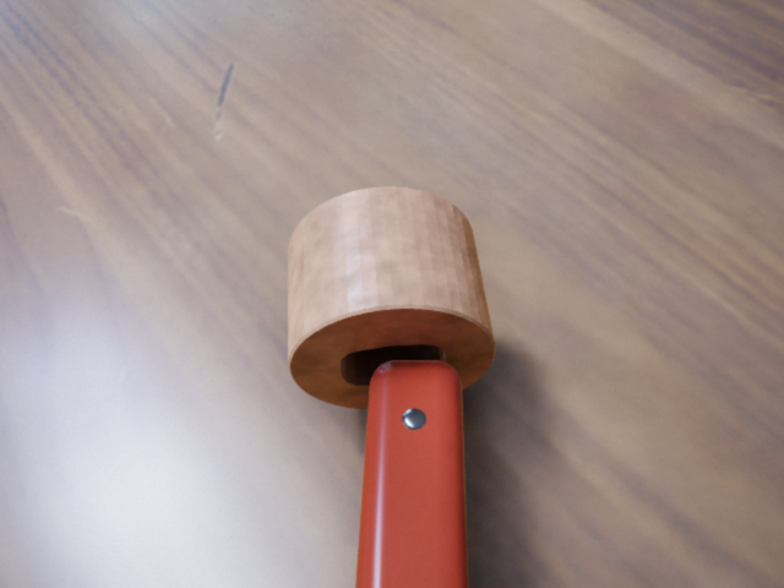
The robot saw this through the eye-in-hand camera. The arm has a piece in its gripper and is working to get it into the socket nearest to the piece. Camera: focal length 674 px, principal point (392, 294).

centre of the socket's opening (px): (392, 365)
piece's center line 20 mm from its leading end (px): (414, 466)
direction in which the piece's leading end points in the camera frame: [0.04, -0.77, 0.64]
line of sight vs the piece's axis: 57°
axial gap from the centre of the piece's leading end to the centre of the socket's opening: 1 mm
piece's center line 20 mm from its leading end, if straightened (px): (428, 469)
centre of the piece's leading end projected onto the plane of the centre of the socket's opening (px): (415, 362)
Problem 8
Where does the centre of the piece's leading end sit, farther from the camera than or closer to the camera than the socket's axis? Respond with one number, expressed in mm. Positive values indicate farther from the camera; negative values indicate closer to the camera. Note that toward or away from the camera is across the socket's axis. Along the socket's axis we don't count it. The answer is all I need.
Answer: 0
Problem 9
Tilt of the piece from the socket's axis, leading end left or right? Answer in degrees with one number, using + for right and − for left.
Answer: 7
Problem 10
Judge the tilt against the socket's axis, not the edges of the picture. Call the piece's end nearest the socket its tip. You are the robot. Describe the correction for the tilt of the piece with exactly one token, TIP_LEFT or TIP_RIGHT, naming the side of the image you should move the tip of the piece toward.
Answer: TIP_LEFT
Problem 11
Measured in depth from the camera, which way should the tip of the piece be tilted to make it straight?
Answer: Toward the camera
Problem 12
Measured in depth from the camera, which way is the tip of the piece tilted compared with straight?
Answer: Away from the camera
